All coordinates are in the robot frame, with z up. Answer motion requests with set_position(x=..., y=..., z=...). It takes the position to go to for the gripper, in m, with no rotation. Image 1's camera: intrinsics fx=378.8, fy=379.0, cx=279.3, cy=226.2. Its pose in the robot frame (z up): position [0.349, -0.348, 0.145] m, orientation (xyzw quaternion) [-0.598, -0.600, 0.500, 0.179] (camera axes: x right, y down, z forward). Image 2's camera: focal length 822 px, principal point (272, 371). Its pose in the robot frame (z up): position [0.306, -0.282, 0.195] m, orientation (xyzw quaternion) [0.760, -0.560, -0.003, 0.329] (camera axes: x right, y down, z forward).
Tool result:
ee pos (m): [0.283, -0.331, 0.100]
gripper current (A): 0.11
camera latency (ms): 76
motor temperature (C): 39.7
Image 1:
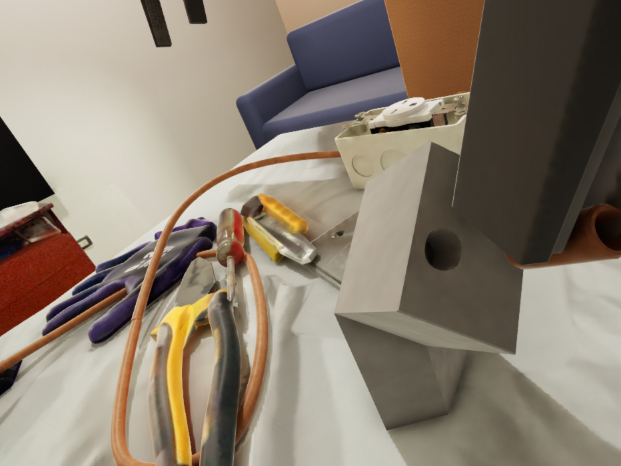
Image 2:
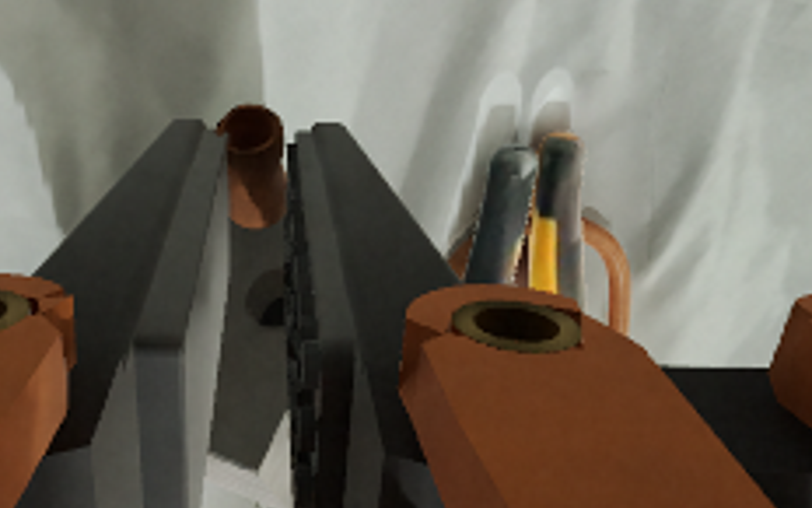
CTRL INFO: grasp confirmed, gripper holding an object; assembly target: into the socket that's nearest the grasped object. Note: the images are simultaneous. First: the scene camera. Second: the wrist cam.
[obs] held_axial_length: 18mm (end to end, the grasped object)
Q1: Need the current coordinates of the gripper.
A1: [0.283, -0.331, 0.100]
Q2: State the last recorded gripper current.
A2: 0.11 A
